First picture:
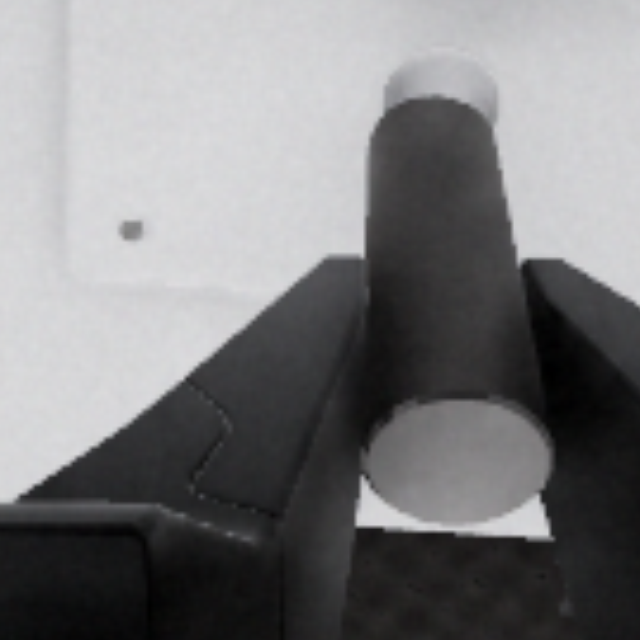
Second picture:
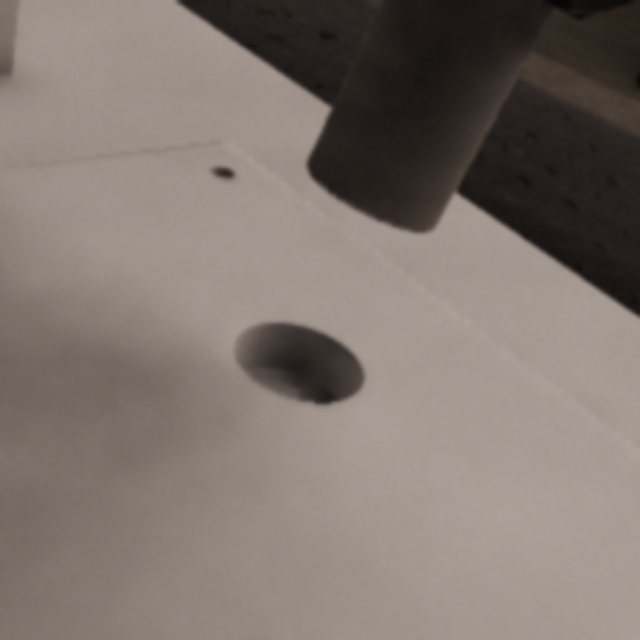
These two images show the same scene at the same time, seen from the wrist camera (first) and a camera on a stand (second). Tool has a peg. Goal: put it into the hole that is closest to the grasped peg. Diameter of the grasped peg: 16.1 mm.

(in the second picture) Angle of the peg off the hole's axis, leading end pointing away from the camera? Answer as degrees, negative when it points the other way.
-11
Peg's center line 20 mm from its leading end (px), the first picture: (439, 248)
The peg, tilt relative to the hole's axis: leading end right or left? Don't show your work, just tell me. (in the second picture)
Left
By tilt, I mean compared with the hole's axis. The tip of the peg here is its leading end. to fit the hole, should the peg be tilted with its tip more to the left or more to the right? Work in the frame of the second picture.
right
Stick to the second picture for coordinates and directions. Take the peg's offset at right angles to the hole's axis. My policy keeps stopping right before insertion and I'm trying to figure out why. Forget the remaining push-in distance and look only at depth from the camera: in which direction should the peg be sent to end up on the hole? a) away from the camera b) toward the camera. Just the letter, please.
a
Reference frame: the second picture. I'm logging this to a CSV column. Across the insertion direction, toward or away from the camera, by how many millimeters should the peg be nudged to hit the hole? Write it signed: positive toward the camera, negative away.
-2.9
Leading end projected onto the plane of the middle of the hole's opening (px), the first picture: (420, 96)
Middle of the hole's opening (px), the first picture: (441, 105)
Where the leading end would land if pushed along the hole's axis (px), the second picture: (309, 376)
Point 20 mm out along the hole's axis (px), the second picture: (344, 219)
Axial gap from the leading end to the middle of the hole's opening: 24.5 mm
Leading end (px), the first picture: (431, 149)
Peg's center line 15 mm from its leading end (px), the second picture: (435, 68)
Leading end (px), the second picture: (369, 199)
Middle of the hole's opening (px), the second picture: (299, 360)
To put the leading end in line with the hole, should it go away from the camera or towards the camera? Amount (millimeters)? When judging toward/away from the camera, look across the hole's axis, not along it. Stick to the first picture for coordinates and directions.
2.1 mm away
